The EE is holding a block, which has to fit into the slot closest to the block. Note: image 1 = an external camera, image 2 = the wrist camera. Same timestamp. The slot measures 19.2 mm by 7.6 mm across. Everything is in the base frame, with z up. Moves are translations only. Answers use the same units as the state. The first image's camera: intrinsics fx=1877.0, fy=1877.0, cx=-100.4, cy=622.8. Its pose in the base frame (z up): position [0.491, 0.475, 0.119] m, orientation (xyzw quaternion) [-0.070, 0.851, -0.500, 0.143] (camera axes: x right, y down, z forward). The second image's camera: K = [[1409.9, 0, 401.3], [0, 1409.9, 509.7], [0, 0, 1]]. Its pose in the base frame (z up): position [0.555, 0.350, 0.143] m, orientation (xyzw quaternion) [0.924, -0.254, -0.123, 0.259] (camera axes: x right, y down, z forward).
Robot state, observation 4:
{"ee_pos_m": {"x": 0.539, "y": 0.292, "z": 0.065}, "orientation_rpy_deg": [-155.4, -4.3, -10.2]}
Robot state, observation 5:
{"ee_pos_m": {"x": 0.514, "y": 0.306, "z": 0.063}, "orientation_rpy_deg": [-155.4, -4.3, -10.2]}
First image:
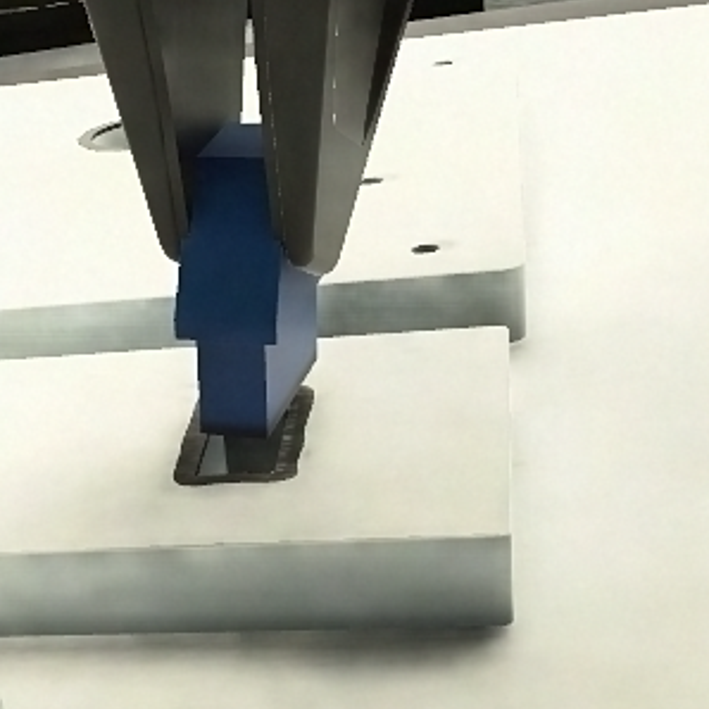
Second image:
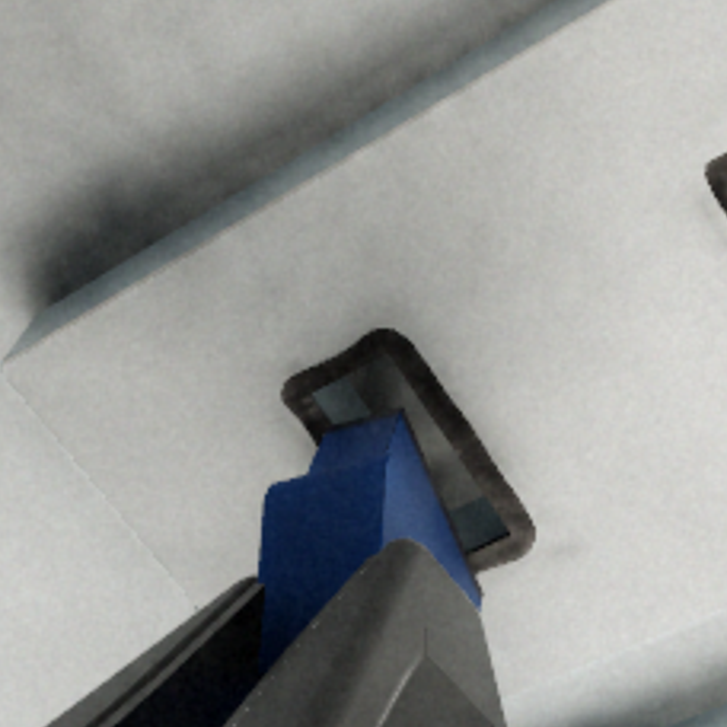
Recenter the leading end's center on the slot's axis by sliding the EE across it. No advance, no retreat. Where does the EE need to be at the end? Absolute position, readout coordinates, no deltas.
{"x": 0.516, "y": 0.308, "z": 0.063}
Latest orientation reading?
[-155.4, -4.3, -10.2]
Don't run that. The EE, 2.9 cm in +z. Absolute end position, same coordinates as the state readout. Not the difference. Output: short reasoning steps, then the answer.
Now at {"x": 0.514, "y": 0.306, "z": 0.063}
Move by {"x": 0.000, "y": 0.000, "z": 0.029}
x: 0.514 + 0.000 = 0.514
y: 0.306 + 0.000 = 0.306
z: 0.063 + 0.029 = 0.092
Answer: {"x": 0.514, "y": 0.306, "z": 0.092}
